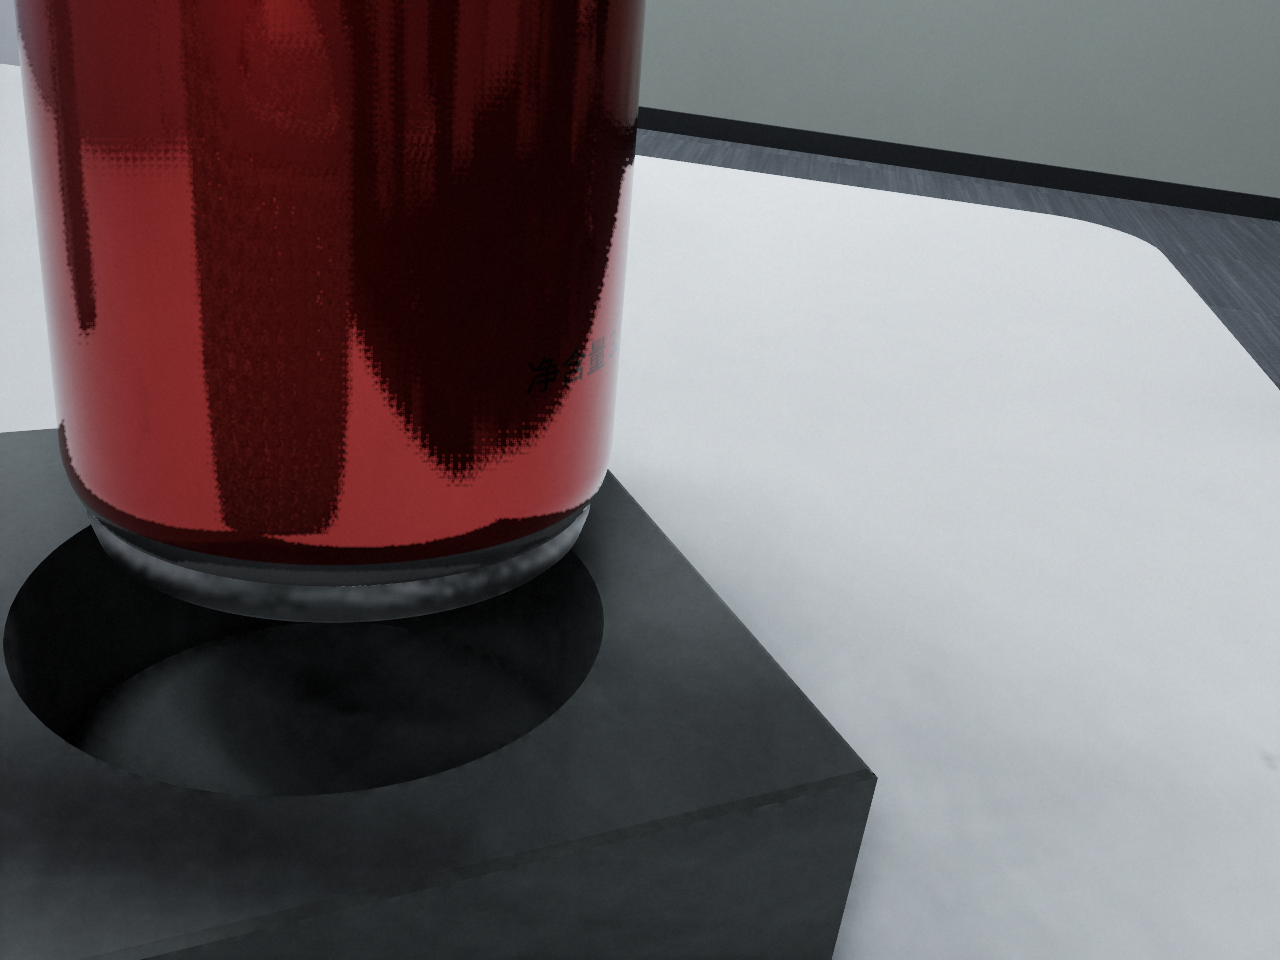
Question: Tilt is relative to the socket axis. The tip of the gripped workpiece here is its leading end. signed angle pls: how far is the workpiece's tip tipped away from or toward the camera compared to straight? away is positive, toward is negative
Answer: -4.8°

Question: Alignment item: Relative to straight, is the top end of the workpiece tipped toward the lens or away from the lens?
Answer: The top end is tipped 4.8° away from the lens.

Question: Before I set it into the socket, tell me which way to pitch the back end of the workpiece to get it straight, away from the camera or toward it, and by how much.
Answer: Toward the camera by 4.8°

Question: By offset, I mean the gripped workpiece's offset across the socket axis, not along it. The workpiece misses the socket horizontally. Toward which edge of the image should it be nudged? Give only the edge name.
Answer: left

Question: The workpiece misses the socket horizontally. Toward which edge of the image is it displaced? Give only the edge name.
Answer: right

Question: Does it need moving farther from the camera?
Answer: No.

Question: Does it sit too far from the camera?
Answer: Yes.

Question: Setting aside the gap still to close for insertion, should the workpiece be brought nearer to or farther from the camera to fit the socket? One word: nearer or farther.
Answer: nearer
